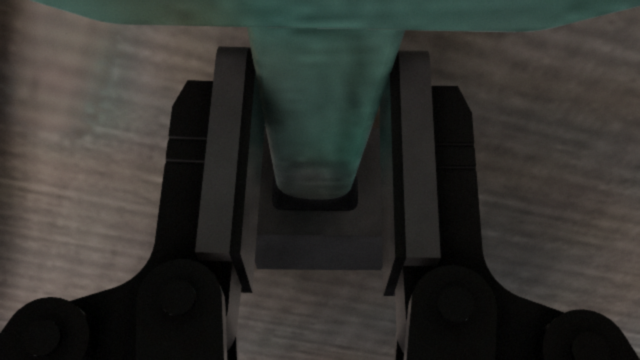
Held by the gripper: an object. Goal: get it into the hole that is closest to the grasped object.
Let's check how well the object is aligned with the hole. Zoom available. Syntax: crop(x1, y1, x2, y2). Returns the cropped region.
crop(190, 0, 440, 250)
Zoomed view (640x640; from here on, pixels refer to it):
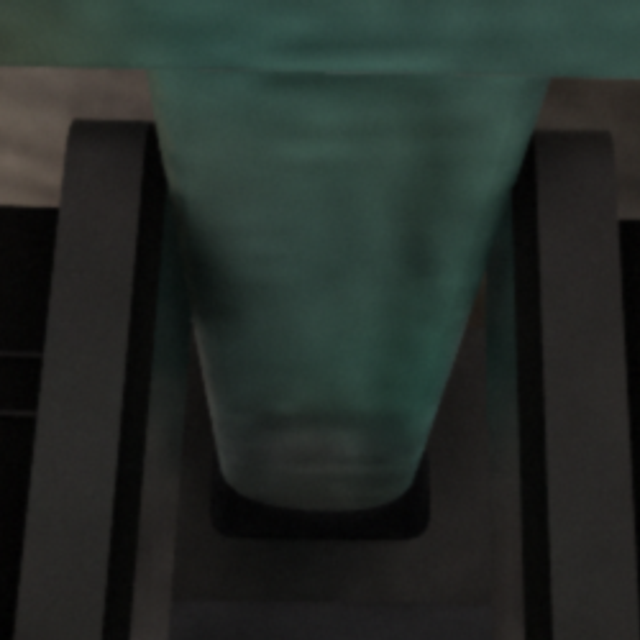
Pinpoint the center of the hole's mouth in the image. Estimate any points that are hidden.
(320, 487)
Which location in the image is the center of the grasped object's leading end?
(319, 469)
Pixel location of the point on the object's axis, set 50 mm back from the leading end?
(334, 234)
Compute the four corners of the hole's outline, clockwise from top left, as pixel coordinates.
(212, 434), (429, 437), (430, 540), (209, 537)
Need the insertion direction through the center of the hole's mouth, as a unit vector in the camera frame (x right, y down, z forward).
[-0.01, 0.34, 0.94]
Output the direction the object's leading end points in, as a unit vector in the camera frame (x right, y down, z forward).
[-0.03, 0.34, 0.94]
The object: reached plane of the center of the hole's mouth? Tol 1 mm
Yes
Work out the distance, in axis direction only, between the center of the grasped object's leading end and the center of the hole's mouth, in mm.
0.1 mm
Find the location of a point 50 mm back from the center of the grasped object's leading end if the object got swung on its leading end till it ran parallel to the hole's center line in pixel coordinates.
(324, 235)
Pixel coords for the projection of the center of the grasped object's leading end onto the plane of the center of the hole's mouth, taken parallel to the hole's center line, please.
(319, 470)
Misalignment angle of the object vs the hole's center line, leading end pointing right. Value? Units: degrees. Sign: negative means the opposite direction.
-0.8
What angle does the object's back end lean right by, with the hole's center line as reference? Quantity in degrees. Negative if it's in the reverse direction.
0.8
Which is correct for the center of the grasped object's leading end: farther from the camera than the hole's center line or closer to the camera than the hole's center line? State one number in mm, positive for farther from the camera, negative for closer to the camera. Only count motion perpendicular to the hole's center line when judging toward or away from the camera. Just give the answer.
1.7
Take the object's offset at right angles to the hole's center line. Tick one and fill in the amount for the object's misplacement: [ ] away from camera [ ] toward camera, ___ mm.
Away from camera, 1.7 mm
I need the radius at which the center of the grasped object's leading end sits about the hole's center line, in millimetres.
1.7 mm
